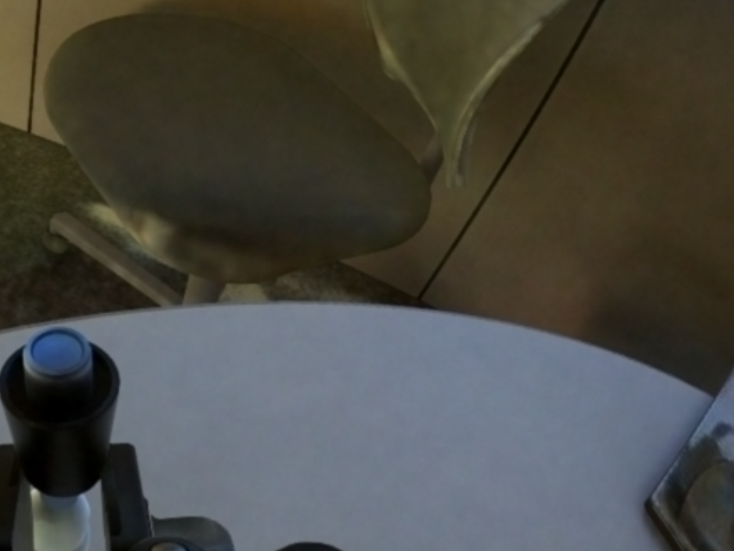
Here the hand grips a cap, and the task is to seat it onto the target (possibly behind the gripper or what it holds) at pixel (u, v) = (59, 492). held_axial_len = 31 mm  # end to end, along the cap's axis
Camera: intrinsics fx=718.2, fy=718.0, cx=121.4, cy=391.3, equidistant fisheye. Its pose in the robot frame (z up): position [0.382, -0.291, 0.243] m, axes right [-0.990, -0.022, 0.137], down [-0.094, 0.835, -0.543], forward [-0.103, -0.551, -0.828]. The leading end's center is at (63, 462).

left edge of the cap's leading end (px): (21, 459)
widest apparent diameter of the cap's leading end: 85 px
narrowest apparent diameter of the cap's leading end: 71 px
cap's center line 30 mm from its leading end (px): (57, 351)
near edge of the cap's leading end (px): (57, 499)
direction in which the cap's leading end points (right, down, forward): [-0.03, 0.63, 0.78]
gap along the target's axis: 16.9 mm
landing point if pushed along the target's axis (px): (57, 501)
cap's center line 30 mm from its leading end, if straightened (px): (77, 368)
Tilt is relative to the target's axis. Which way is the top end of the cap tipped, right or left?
It's tipped left.
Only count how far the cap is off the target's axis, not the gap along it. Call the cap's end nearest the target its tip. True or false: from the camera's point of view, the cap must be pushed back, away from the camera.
True
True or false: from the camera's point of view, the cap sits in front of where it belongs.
True
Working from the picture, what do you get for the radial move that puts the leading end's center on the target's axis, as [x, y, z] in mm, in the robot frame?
[-0.1, -2.0, 0.0]
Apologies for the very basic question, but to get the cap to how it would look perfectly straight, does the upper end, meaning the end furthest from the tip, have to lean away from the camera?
No
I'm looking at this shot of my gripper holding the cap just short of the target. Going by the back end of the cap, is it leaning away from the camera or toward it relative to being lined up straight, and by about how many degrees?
Away from the camera, 5°
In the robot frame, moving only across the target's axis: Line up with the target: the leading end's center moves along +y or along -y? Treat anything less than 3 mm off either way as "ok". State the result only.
ok
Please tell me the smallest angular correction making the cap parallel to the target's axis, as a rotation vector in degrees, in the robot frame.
[-5, -6, 0]
